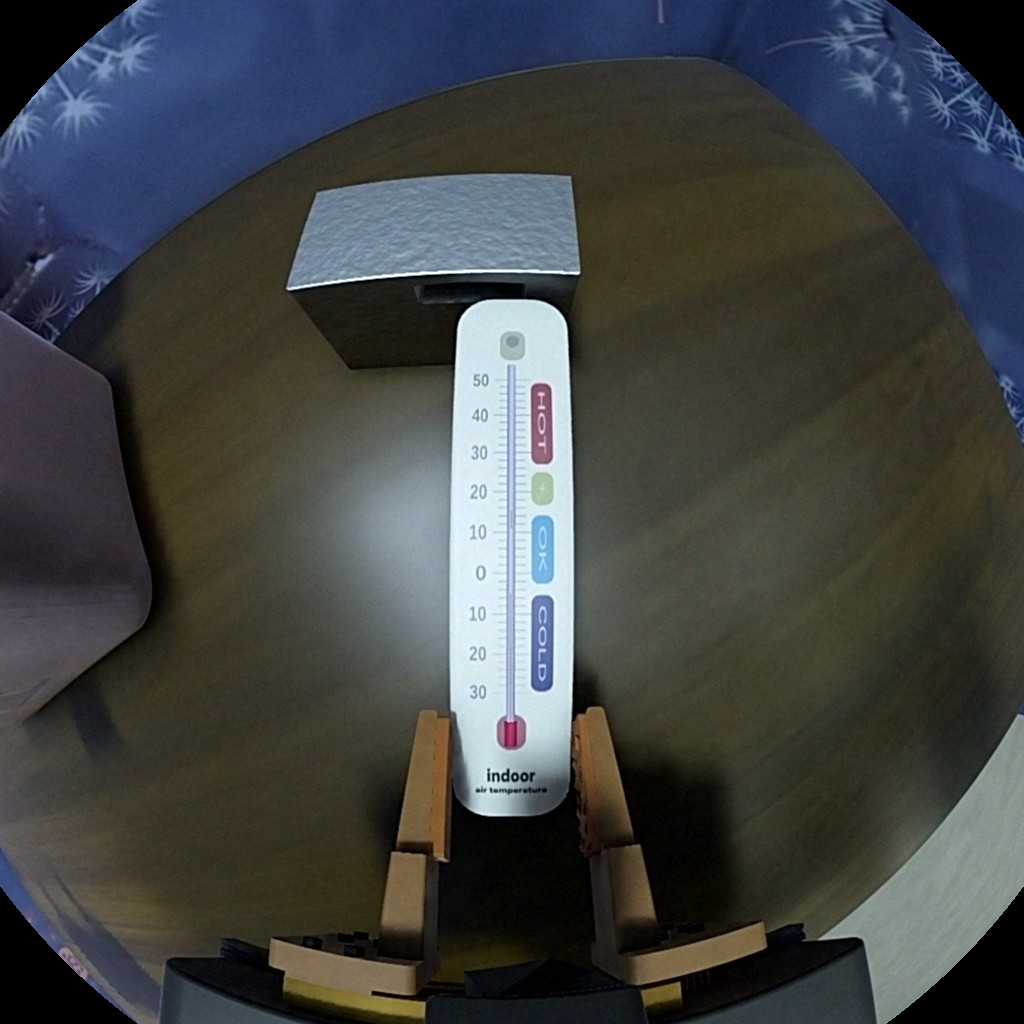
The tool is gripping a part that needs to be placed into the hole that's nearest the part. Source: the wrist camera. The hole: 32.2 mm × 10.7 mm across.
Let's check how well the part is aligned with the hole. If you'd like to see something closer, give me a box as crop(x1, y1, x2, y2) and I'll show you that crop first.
crop(300, 180, 810, 690)
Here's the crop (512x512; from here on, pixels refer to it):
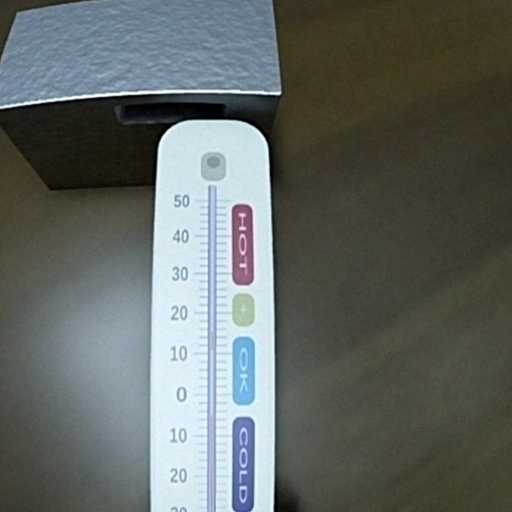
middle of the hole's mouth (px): x=171, y=112
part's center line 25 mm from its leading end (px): x=213, y=202
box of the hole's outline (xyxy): [114, 102, 227, 124]
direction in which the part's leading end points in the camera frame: [0.00, -0.99, 0.12]
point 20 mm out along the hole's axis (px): x=167, y=171
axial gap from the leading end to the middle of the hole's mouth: 2.8 mm
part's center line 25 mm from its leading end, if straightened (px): x=212, y=202
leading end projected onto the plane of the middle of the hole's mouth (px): x=213, y=119
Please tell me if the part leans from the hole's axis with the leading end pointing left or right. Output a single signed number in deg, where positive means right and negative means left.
0
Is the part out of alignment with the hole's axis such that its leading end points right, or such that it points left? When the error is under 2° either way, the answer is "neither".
neither
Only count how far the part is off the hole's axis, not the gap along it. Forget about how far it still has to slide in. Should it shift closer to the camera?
Yes
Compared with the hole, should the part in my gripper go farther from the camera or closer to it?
It should go closer to the camera.
